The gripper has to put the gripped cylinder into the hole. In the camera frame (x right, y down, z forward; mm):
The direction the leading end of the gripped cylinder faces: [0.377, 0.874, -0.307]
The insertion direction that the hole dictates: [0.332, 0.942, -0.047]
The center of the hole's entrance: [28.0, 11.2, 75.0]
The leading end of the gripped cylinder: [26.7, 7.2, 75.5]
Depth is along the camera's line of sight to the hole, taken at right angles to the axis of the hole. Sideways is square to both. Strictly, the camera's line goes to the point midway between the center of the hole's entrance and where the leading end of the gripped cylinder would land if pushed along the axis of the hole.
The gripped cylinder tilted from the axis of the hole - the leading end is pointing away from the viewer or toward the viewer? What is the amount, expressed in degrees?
toward, 14°
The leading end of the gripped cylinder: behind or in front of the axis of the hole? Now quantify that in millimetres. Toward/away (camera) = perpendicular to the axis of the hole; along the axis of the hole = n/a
behind, 0.3 mm
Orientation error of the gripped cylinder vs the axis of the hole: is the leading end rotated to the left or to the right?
right
